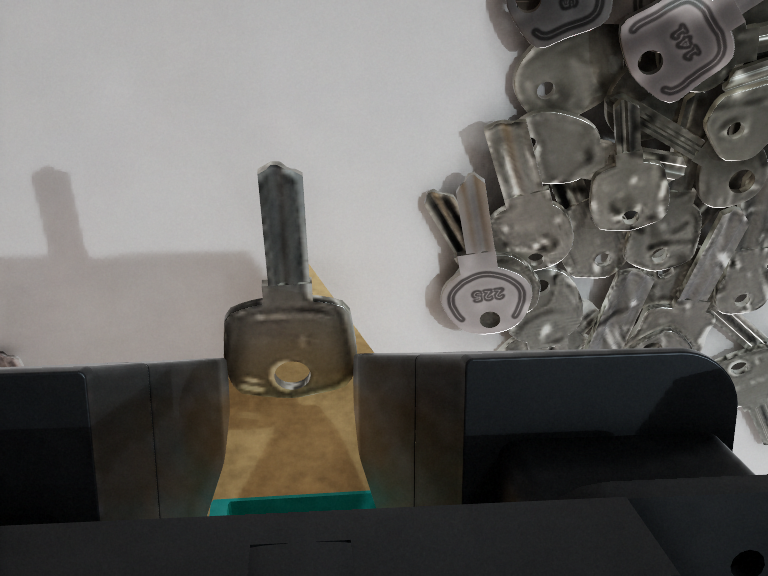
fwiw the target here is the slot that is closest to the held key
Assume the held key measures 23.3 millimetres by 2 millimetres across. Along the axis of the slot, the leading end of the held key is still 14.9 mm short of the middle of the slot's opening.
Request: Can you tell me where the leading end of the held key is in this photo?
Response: [293, 395]
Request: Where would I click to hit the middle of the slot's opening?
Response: [304, 510]
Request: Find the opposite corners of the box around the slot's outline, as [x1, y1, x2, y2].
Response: [225, 492, 381, 528]
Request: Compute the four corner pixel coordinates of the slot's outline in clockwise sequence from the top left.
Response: [228, 501], [379, 492], [381, 519], [225, 528]
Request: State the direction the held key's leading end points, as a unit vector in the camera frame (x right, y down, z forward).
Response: [0.01, 0.83, 0.56]
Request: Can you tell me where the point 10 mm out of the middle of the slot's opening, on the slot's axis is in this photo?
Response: [300, 471]
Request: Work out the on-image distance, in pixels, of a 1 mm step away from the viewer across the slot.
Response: 4.3
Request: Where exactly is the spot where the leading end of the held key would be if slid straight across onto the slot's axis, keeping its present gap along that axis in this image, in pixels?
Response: [298, 450]
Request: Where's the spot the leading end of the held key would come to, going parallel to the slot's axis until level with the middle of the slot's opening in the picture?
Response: [299, 453]
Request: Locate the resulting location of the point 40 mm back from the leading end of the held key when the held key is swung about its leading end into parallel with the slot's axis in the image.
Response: [275, 204]
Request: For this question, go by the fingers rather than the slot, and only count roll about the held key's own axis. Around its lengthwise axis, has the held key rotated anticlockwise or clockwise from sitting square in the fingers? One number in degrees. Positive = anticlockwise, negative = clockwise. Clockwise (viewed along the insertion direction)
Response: 0.6
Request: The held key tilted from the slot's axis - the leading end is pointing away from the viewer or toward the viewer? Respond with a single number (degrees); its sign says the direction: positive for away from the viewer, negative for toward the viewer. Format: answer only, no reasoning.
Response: -0.8
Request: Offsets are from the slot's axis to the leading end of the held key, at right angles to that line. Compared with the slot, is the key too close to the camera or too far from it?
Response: Too far
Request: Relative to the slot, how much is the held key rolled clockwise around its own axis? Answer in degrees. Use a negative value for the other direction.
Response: -1.9
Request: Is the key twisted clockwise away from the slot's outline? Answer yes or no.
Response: No
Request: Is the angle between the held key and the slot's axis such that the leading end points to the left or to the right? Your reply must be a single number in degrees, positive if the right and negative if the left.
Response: -0.7
